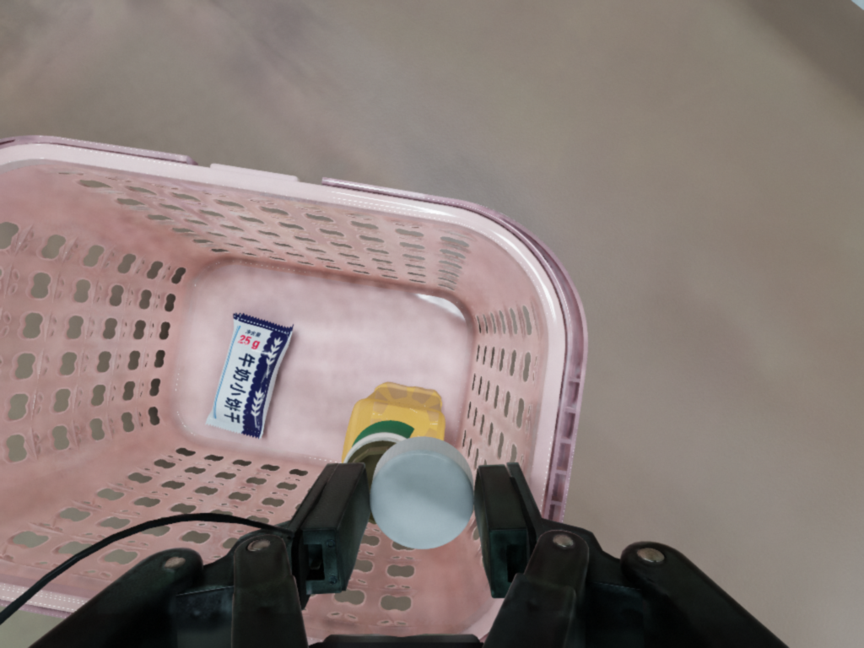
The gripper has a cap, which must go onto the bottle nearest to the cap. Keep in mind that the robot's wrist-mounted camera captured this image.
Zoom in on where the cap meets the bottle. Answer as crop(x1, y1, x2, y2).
crop(300, 340, 550, 590)
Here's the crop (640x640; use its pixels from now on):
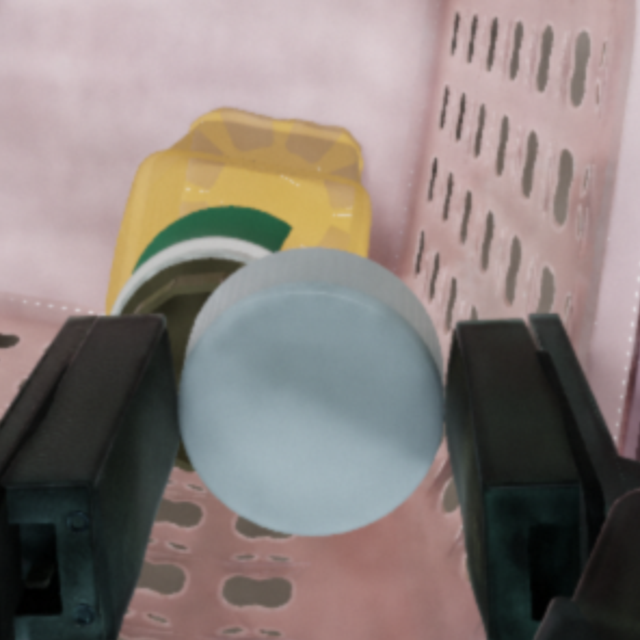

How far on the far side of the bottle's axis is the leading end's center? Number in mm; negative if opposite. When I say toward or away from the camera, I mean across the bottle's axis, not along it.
-15.2

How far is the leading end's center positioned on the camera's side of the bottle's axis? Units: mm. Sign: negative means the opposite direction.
15.2

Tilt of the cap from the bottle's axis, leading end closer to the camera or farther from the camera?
Closer

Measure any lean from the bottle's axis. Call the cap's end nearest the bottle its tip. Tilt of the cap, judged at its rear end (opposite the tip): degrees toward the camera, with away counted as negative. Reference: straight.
-8°
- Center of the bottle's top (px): (204, 377)
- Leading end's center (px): (314, 369)
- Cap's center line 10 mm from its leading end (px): (311, 404)
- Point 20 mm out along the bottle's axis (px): (187, 422)
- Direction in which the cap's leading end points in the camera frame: [0.02, -0.12, 0.99]
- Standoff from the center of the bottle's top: 26.6 mm
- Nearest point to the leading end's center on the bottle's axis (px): (181, 440)
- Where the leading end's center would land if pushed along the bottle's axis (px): (319, 316)
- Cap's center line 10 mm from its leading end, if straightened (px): (311, 394)
